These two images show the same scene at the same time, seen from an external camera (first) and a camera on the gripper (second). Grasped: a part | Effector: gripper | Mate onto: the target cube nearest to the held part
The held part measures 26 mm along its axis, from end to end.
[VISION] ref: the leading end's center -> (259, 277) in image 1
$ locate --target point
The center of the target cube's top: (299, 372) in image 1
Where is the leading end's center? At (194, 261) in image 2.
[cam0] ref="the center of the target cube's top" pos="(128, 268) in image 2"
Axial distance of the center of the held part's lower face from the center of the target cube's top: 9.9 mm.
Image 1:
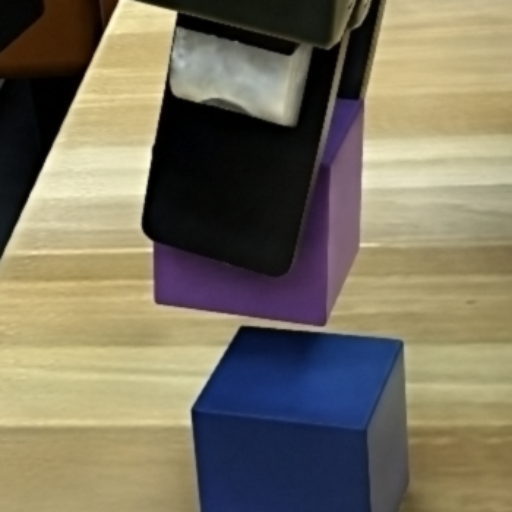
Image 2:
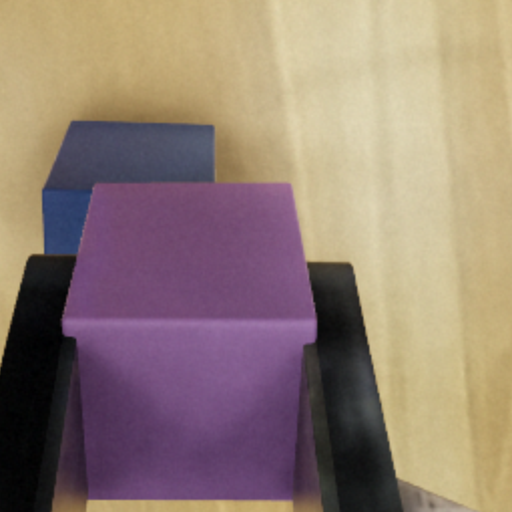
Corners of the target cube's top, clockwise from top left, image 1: (239, 322), (405, 337), (366, 428), (187, 408)
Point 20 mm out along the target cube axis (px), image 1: (290, 249)
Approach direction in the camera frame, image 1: [0.11, 0.92, 0.38]
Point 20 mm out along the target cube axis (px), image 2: (112, 361)
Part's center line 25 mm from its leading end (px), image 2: (190, 413)
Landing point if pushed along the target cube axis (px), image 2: (195, 222)
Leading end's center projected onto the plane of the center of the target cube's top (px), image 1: (263, 335)

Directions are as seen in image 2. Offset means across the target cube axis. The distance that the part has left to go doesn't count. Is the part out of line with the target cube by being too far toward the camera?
Yes

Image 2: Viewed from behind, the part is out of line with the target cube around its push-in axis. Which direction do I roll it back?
Clockwise

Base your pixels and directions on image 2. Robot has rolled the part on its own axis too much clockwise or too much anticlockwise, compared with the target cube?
anticlockwise

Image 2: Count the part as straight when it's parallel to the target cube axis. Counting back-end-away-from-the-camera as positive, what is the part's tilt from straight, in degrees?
4 degrees

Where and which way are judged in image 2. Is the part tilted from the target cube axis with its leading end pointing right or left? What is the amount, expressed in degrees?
Left, 1°

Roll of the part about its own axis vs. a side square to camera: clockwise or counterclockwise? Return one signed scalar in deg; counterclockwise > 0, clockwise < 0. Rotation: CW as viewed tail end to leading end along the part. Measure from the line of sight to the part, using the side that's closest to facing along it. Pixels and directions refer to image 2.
2

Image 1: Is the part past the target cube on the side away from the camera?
Yes

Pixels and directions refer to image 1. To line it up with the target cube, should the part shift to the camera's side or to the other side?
the camera's side
